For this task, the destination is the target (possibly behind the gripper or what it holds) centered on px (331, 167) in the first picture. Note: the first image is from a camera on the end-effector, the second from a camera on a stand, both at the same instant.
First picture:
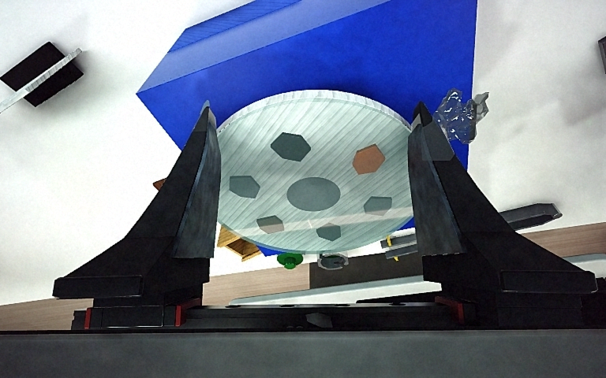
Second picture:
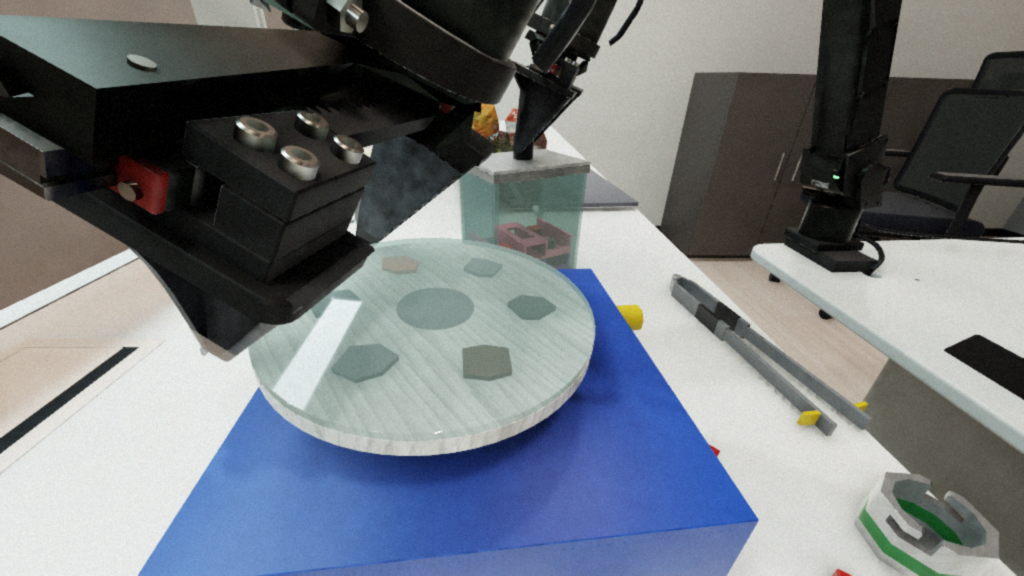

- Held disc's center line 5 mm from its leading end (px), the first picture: (313, 193)
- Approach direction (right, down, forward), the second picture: [-0.03, 0.87, 0.49]
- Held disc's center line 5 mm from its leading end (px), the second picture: (435, 309)
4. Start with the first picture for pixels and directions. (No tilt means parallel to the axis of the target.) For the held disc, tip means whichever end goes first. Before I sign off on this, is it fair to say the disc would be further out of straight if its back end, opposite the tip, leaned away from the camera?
Yes
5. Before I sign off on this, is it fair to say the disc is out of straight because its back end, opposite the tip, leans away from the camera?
Yes
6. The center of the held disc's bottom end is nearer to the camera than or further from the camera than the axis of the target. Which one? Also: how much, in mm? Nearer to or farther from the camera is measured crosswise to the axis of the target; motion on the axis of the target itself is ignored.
9 mm nearer
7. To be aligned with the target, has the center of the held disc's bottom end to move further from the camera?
Yes
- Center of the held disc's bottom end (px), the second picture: (436, 319)
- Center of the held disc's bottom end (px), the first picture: (313, 187)
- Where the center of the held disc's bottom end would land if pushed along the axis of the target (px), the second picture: (440, 369)
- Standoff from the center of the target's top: 26 mm
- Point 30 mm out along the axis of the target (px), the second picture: (465, 297)
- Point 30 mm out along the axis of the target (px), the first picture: (335, 202)
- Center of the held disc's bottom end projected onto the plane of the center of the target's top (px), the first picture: (312, 158)
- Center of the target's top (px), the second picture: (467, 354)
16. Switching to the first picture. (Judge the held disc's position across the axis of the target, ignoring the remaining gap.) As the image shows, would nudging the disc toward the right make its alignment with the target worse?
No
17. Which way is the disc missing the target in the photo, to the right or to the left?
It's missing it to the left.
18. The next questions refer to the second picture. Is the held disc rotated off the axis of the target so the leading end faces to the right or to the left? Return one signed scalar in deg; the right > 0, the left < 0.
-3
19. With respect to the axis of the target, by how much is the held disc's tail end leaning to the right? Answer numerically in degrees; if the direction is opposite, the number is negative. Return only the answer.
3
